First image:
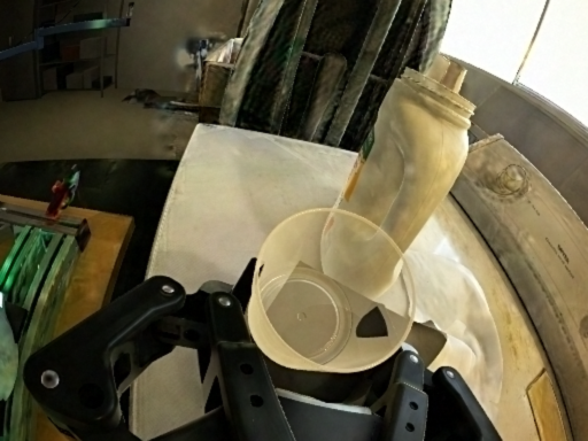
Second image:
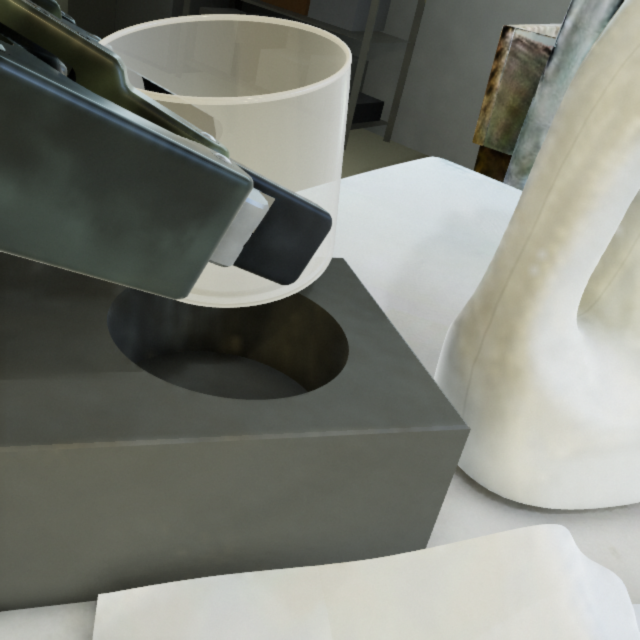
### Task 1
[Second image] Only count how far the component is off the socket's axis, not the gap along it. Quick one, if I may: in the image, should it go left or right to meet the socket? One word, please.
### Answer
right
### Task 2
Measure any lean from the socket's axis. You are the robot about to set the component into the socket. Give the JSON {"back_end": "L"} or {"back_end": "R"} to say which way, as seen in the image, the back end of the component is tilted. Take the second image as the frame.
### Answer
{"back_end": "L"}
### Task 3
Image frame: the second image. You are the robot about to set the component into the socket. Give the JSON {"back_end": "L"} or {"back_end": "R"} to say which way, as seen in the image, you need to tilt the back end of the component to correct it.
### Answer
{"back_end": "R"}
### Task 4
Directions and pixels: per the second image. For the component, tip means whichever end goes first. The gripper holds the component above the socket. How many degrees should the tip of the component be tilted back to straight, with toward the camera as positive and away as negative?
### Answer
+7.5°
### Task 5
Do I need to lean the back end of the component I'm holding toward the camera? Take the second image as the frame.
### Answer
No.
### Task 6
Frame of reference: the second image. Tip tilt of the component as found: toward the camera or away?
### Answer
As found, the tip is tilted 7.5° away from the camera.
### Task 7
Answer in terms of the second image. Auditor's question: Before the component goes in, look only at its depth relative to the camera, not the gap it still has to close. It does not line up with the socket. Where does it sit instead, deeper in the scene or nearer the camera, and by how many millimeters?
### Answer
Deeper in the scene, 28.0 mm
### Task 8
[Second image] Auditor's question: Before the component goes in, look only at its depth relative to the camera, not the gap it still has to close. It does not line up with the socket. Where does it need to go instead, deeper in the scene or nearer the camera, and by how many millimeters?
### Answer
Nearer the camera, 28.0 mm
